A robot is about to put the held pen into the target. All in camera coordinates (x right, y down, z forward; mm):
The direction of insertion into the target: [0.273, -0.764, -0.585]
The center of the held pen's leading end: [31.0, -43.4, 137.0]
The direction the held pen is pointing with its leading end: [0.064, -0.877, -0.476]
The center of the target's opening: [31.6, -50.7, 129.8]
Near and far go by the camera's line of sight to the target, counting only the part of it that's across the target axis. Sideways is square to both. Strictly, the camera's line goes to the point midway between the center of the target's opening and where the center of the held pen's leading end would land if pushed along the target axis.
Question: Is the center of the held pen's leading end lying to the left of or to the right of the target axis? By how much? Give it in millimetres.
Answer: Right, 1.7 mm
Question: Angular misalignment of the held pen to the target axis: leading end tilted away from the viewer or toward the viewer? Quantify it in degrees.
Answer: Away, 5°
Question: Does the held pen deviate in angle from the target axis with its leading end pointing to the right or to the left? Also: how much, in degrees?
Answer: Left, 14°
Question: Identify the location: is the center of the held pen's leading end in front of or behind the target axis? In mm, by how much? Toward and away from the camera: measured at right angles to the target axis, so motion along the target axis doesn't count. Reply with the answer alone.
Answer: Behind, 1.8 mm
